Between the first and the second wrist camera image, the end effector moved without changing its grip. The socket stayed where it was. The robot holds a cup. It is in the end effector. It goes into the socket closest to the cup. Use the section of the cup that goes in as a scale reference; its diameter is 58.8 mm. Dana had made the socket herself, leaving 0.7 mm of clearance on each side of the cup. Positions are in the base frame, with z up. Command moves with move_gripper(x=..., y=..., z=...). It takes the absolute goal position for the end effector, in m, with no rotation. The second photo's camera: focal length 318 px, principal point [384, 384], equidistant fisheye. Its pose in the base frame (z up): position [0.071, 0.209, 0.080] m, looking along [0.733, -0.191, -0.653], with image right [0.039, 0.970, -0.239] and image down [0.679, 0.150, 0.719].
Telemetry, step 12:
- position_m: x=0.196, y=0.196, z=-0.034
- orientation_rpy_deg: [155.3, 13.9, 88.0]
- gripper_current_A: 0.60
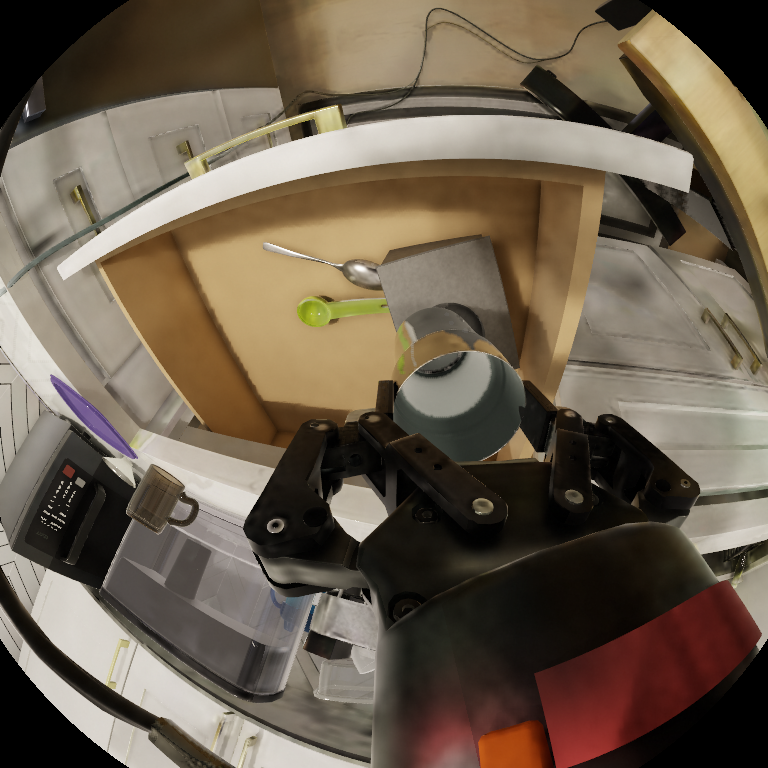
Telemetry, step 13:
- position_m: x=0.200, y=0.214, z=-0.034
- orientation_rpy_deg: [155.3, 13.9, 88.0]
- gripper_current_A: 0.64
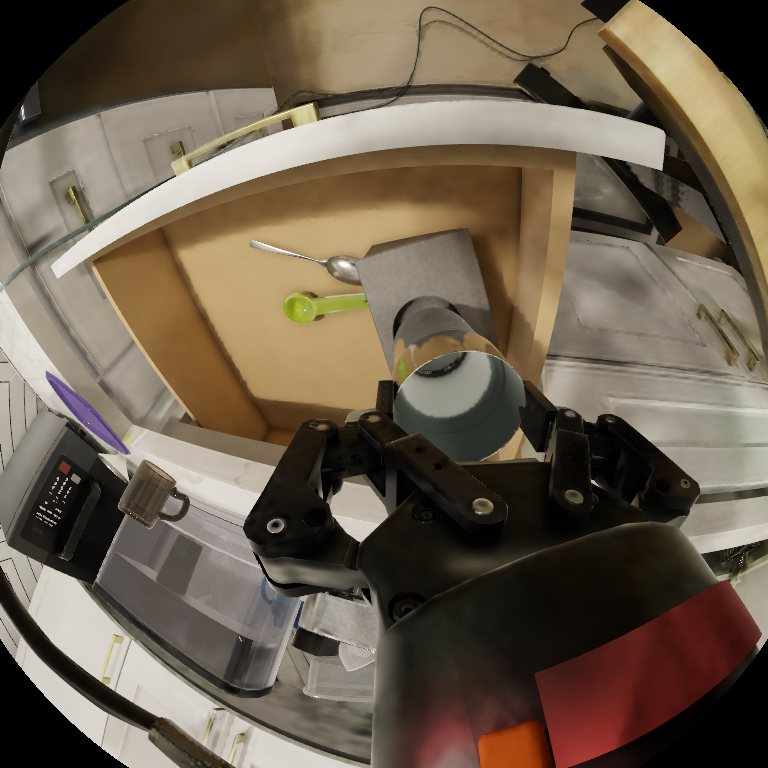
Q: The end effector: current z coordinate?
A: -0.034 m
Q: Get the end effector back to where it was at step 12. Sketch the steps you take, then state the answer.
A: Now at x=0.200, y=0.214, z=-0.034
Move by x=-0.004, y=-0.018, z=0.000
x: 0.200 - 0.004 = 0.196
y: 0.214 - 0.018 = 0.196
z: -0.034 + 0.000 = -0.034
Final answer: move_gripper(x=0.196, y=0.196, z=-0.034)
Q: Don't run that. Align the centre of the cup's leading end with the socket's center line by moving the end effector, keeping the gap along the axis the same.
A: move_gripper(x=0.197, y=0.212, z=-0.035)
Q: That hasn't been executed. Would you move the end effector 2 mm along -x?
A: move_gripper(x=0.198, y=0.214, z=-0.034)
